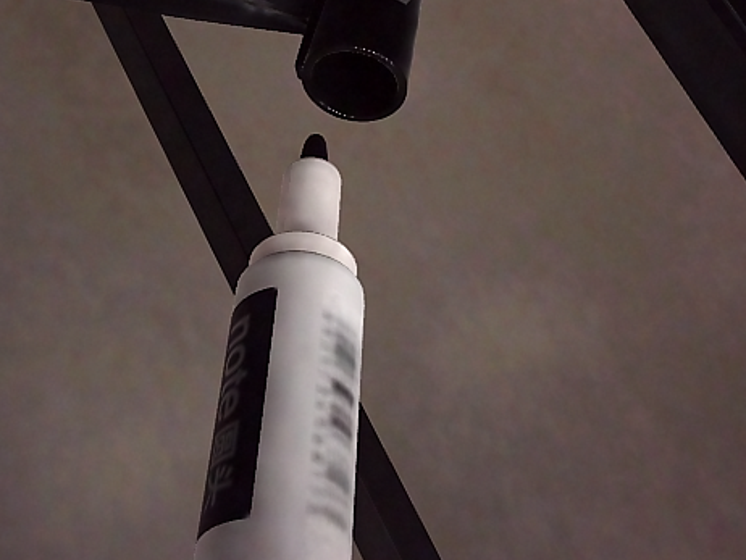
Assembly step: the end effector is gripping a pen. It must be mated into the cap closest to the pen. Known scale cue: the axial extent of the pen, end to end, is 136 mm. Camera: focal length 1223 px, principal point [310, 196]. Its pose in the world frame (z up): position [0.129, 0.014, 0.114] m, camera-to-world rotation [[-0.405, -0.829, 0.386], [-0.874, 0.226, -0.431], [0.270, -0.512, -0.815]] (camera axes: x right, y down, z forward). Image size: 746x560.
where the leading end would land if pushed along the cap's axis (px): [326, 97]
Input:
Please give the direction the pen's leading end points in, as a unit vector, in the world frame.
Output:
[0.83, -0.53, -0.18]
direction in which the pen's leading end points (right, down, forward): [0.07, -0.71, 0.70]
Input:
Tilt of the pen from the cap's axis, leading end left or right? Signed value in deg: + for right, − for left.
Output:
-6.2
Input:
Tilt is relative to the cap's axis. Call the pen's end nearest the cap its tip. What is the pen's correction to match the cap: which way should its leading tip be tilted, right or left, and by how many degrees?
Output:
Right, 6.2 degrees
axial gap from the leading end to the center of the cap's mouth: 7.2 mm
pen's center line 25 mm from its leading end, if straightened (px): [275, 290]
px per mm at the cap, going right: 7.6
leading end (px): [316, 136]
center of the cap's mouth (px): [353, 85]
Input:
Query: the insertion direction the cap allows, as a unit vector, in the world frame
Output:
[0.79, -0.61, -0.06]
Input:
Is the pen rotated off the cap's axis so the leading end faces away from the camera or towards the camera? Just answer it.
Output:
away
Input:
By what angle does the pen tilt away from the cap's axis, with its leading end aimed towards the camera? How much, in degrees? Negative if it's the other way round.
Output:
-6.5
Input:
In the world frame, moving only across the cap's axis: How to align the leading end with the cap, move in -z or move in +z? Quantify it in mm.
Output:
3.9 mm +z
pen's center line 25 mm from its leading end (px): [301, 281]
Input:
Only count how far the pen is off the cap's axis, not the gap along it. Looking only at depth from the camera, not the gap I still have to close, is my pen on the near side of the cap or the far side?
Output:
It's on the far side.
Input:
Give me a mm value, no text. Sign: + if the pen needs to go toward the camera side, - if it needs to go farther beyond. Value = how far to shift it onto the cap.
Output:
3.5
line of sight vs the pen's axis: 42.9°
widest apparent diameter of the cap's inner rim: 88 px
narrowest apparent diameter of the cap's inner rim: 61 px
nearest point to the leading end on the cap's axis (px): [343, 125]
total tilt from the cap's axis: 9.0°
